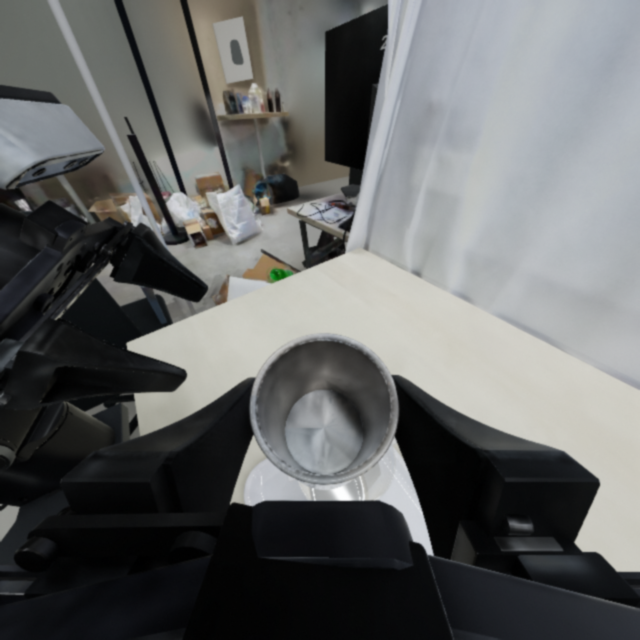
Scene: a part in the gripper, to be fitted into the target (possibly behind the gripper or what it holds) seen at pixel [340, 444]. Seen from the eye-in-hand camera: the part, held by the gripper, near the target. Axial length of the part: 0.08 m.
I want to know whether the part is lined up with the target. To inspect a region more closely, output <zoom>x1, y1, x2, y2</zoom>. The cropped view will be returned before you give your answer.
<zoom>210, 280, 510, 580</zoom>
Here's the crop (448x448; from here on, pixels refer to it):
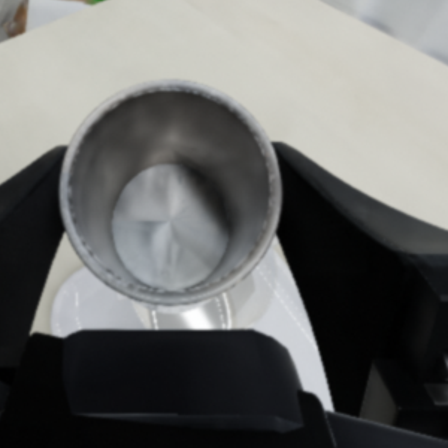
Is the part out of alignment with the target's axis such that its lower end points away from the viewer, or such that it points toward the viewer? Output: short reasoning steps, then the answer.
Lower end at (170, 226)
50 mm back along its center line: (170, 197)
If it were straight, that would be at (169, 179)
The difference has a component of 17.0 px toward the viewer
At about 2.47 px/mm, that's 17.0 / 2.47 = 6.9 mm
Its back end leans asin(6.9 / 50) = 8° that way, so its lower end points away from the viewer
Final answer: away
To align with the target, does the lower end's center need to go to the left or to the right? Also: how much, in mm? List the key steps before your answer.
Lower end at (170, 226), target at (195, 245)
Gap along the axis ≈ 10.9 mm
Pushed straight in, it lands at (170, 234)
Its miss has a component of 25.1 px to the left
Scale that way ≈ 1.94 px/mm
Offset = 25.1 / 1.94 = 12.9 mm
Final answer: right, 12.9 mm
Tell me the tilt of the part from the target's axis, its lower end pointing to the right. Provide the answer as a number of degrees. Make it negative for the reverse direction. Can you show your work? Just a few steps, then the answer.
Lower end at (170, 226)
50 mm back along its center line: (170, 197)
If it were straight, that would be at (169, 179)
The difference has a component of 2.3 px to the right
At about 2.55 px/mm, that's 2.3 / 2.55 = 0.9 mm
Its back end leans asin(0.9 / 50) = 1° that way, so its lower end points to the left
Final answer: -1
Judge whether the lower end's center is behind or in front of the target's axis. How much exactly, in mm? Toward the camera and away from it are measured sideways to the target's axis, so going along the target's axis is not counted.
behind, 4.2 mm
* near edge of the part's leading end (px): (165, 313)
